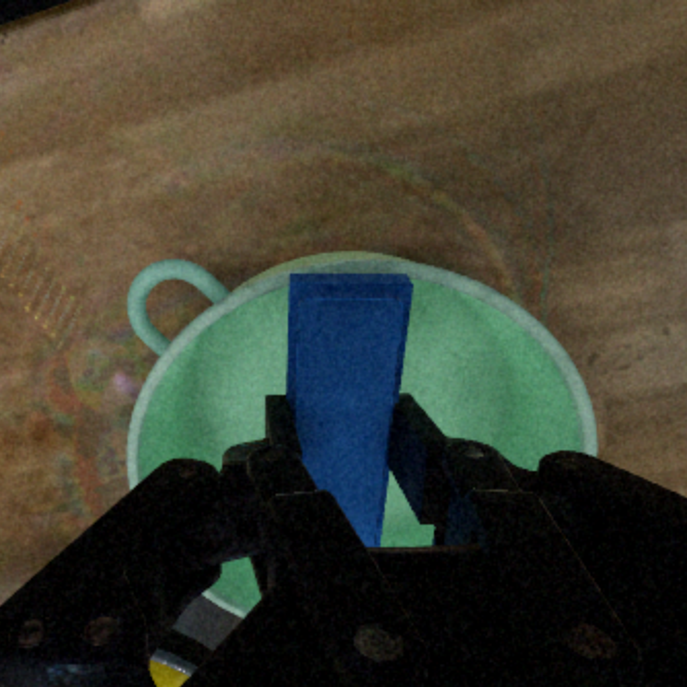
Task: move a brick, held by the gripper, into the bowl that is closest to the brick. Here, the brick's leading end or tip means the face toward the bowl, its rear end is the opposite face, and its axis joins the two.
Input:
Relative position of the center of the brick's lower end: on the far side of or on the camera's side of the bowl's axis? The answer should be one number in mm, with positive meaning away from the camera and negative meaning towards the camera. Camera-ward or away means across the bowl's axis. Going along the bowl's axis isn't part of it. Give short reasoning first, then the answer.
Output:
Leading end at [336, 422], bowl at [351, 486]
Gap along the axis ≈ 3.6 mm
Pushed straight in, it lands at [335, 416]
Its miss has a component of 71.4 px towards the camera
Scale that way ≈ 2.55 px/mm
Offset = 71.4 / 2.55 = 28.0 mm
So: -28.0
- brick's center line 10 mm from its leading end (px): [339, 440]
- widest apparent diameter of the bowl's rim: 446 px
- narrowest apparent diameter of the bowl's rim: 359 px
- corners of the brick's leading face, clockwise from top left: [289, 272], [407, 273], [374, 542], [282, 537]
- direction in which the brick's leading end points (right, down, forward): [0.09, -0.44, 0.89]
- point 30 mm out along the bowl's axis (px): [361, 551]
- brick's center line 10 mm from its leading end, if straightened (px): [339, 440]
